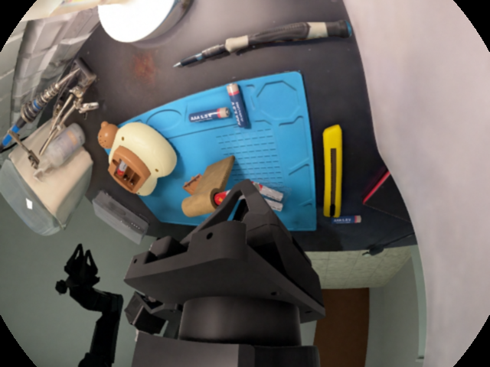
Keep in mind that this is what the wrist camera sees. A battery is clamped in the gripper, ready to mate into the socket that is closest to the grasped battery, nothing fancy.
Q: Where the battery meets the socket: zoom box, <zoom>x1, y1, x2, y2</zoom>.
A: <zoom>170, 140, 270, 240</zoom>
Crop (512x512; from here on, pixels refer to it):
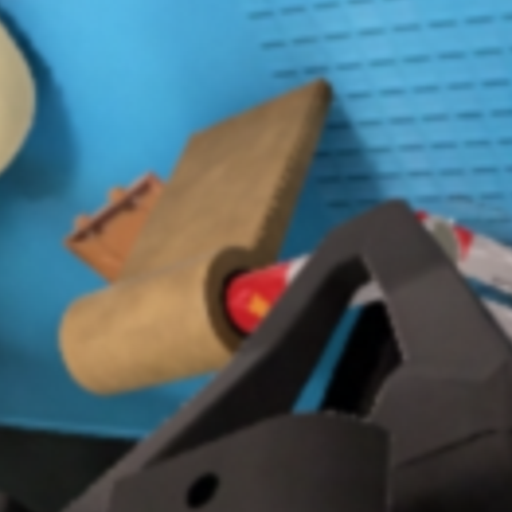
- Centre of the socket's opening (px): [246, 303]
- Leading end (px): [241, 306]
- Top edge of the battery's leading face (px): [233, 279]
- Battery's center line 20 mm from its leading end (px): [326, 281]
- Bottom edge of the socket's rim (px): [256, 338]
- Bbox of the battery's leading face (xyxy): [221, 278, 260, 333]
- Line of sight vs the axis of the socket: 49°
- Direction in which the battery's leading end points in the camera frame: [-0.81, 0.26, 0.53]
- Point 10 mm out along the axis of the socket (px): [287, 292]
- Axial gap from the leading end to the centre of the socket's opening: 0.2 mm
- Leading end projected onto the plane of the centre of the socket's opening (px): [240, 306]
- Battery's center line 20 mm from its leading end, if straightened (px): [326, 282]
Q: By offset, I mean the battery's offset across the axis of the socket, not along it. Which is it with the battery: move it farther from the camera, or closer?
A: Move it farther from the camera, 1.7 mm.
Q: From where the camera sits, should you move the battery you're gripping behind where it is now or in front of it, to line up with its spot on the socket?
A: Behind
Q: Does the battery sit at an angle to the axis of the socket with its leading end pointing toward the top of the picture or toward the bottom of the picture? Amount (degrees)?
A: 0°
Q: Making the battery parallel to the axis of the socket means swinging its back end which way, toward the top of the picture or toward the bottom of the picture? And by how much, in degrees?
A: 0°
